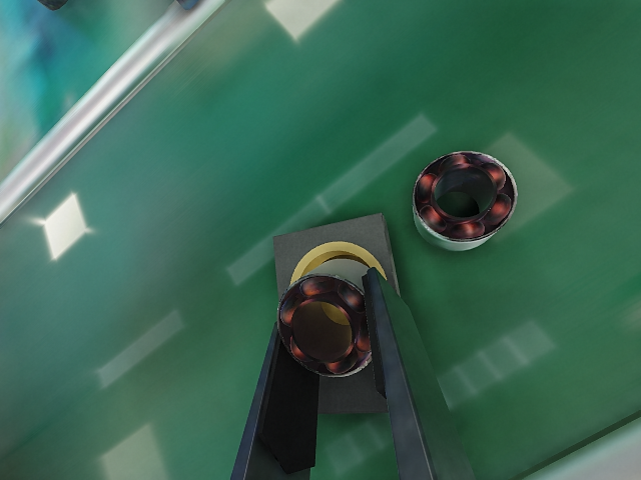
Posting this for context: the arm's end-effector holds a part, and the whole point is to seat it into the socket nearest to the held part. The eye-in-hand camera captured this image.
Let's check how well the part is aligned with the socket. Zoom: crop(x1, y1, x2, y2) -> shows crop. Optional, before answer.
crop(270, 200, 440, 370)
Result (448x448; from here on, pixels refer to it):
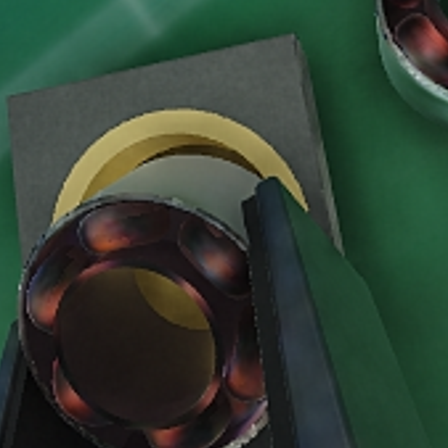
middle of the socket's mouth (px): (174, 242)
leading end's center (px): (195, 266)
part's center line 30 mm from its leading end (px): (149, 327)
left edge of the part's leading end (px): (89, 265)
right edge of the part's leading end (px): (312, 267)
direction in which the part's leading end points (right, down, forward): [0.32, -0.13, 0.94]
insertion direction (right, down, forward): [0.33, 0.18, 0.93]
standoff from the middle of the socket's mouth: 7.1 mm
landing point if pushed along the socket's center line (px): (204, 265)
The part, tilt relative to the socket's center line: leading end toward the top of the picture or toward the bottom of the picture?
up
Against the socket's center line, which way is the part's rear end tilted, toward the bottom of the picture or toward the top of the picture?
down
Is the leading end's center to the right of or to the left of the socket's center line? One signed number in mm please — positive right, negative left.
6.3
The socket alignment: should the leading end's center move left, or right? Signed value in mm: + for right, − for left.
-6.3
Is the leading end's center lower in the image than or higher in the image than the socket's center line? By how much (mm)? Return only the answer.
lower, 4.7 mm
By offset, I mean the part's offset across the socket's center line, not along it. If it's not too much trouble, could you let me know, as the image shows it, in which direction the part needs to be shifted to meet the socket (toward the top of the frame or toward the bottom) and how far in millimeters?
Toward the top of the frame, 4.7 mm
